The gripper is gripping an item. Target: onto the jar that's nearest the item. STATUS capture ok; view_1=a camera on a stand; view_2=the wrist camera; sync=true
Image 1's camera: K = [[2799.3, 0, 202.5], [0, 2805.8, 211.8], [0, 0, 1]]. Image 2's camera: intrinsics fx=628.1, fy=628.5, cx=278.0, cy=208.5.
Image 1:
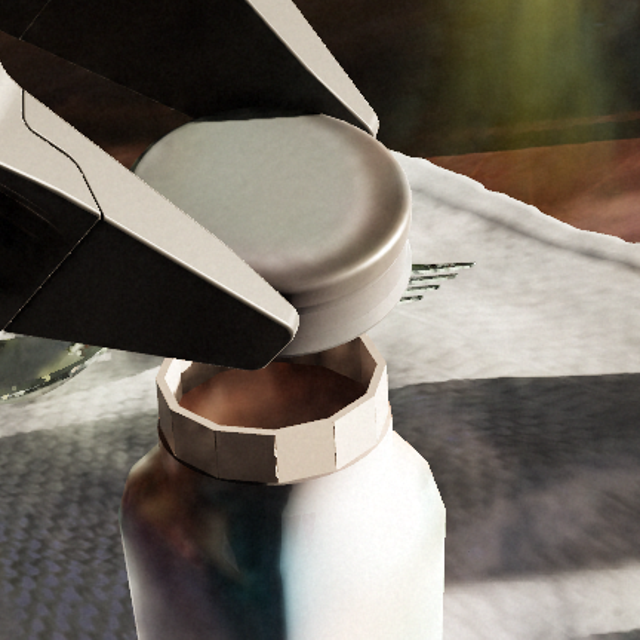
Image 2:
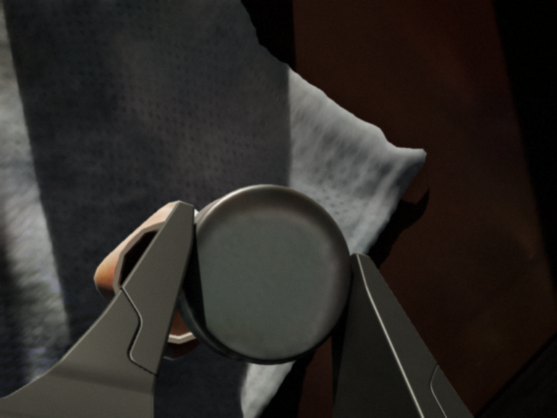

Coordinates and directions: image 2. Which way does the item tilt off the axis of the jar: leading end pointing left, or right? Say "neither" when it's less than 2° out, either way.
left
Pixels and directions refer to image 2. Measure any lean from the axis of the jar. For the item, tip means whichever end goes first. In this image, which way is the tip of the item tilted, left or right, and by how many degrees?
Left, 11 degrees
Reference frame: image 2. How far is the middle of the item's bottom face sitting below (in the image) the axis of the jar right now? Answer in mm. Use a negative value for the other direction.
-2
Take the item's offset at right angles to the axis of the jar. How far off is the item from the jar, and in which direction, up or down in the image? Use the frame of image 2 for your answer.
2 mm up
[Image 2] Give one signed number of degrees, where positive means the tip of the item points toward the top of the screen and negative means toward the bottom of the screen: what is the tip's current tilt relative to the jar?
-3
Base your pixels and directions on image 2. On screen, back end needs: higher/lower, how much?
Lower, 3°
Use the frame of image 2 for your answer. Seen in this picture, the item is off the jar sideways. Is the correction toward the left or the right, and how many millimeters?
Toward the left, 19 mm
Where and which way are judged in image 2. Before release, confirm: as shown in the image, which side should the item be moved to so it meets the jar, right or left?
Left
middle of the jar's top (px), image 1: (270, 370)
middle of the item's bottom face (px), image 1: (266, 261)
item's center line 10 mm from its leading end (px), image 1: (265, 208)
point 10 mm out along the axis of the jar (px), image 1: (267, 316)
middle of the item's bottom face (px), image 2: (255, 275)
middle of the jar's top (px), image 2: (176, 280)
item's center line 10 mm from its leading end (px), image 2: (268, 273)
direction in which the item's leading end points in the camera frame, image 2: [-0.35, 0.15, 0.93]
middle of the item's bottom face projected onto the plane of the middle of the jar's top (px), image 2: (241, 274)
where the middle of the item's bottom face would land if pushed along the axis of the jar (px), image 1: (278, 438)
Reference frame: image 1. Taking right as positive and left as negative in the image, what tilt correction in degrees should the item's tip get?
3°
